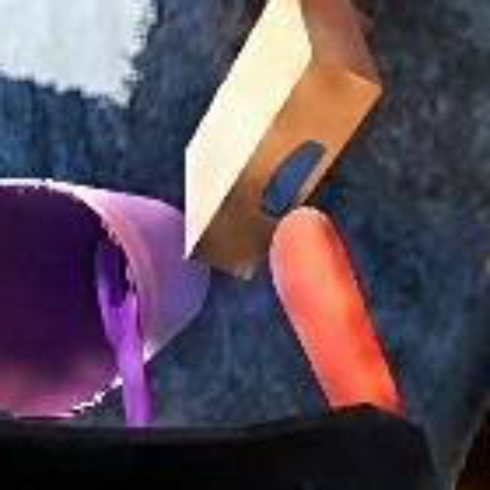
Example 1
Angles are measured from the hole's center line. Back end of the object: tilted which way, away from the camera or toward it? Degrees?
Toward the camera, 5°
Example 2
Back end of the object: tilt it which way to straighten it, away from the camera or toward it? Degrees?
Away from the camera, 5°
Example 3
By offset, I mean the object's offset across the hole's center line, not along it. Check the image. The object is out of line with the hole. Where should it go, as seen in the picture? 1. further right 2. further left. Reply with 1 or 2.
1
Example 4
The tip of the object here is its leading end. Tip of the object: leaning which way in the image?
Left
